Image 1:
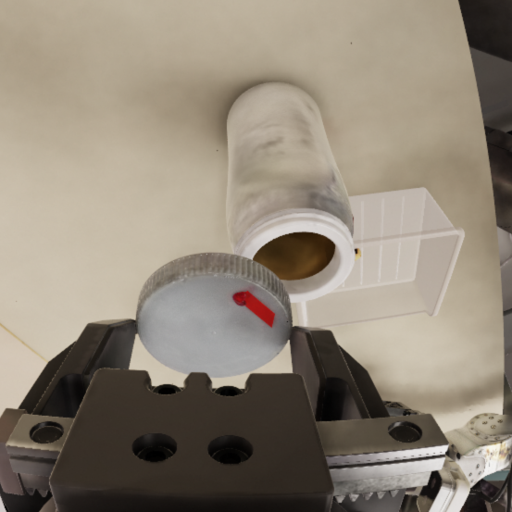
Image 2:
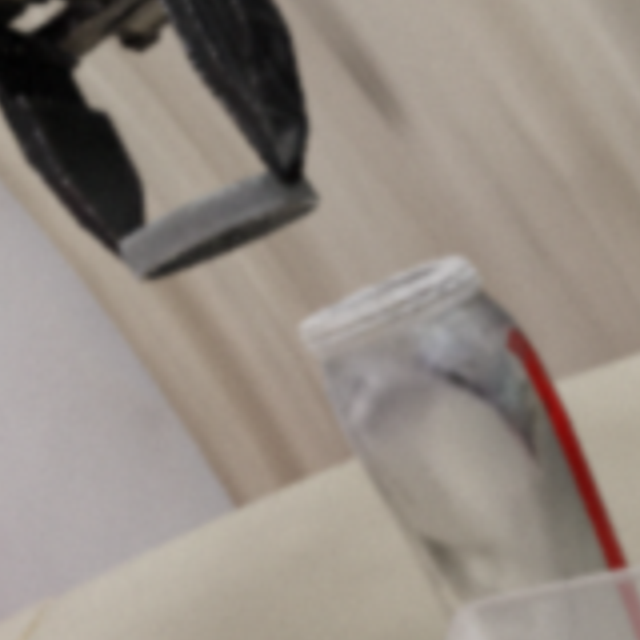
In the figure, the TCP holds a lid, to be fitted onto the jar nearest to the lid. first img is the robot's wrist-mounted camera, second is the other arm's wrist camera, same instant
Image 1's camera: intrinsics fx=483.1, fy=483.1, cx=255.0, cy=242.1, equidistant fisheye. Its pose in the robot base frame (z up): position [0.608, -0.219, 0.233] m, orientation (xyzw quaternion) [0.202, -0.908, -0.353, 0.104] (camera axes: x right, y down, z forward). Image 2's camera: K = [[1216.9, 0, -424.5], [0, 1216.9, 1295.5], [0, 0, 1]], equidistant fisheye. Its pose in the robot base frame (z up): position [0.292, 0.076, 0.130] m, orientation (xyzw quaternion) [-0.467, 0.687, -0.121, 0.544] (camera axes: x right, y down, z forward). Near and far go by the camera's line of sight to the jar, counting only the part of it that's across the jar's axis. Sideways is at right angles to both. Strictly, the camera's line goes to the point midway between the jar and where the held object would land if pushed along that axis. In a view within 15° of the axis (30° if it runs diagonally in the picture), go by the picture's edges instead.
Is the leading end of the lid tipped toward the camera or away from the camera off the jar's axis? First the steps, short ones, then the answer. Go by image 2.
If it were straight, the lid would be seen about 90° from end-on
It's seen about 96° from end-on
Its tail end leans 96 - 90 = 6° away from the camera, so its leading end points toward the camera
Final answer: Toward
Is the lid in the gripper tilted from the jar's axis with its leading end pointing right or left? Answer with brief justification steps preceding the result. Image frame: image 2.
Leading end at (229, 241)
10 mm back along its center line: (206, 205)
If it were straight, that would be at (204, 206)
The difference has a component of 2.2 px right
At about 3.93 px/mm, that's 2.2 / 3.93 = 0.6 mm
Its tail end leans asin(0.6 / 10) = 3° that way, so its leading end points left
Final answer: Left
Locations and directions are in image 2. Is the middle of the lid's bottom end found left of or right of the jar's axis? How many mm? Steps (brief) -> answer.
Leading end at (229, 241), jar at (379, 289)
Gap along the axis ≈ 23.5 mm
Pushed straight on, it lands at (287, 326)
Its miss has a component of 98.1 px left
Scale that way ≈ 4.0 px/mm
Offset = 98.1 / 4.0 = 24.5 mm
Final answer: 24.5 mm left
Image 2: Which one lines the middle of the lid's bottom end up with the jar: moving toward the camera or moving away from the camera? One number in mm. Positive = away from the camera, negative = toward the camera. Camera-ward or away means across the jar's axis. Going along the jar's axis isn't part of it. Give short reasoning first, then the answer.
Image 2: leading end at (229, 241), jar at (379, 289)
Image 1: leading end at (214, 311), jar at (296, 266)
Let g be the gap along the axis, d the offset away from image 2's camera, and s the offset to the right in image 2
s ≈ -24.5 mm
In image 2 it looks 24.6 mm out along the axis: 1.0 g + 0.07 d = 24.6
In image 1 it looks 11.0 mm out along the axis: 0.72 g - 0.65 d - 0.22 s = 11.0
Solving: g = 23.4 mm, d = 17.3 mm
Final answer: -17.3
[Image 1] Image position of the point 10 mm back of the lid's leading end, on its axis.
(213, 334)
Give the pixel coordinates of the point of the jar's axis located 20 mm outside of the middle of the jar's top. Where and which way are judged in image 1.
(302, 308)
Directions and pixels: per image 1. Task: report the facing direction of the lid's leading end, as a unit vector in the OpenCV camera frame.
[-0.05, -0.60, 0.80]
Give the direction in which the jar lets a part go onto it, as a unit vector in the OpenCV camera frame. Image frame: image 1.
[-0.05, -0.68, 0.73]
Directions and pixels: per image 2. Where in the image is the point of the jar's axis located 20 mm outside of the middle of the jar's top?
(327, 210)
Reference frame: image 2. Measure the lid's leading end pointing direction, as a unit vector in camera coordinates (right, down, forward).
[0.55, 0.75, 0.38]
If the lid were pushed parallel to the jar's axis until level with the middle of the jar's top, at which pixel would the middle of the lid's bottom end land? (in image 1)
(214, 261)
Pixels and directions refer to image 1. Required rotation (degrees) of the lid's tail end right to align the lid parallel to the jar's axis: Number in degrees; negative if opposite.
-1
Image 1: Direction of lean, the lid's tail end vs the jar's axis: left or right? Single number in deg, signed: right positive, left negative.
1
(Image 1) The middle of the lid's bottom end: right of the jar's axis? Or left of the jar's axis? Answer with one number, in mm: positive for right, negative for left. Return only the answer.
-29.6
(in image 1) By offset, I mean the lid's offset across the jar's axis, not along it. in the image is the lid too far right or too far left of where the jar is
too far left
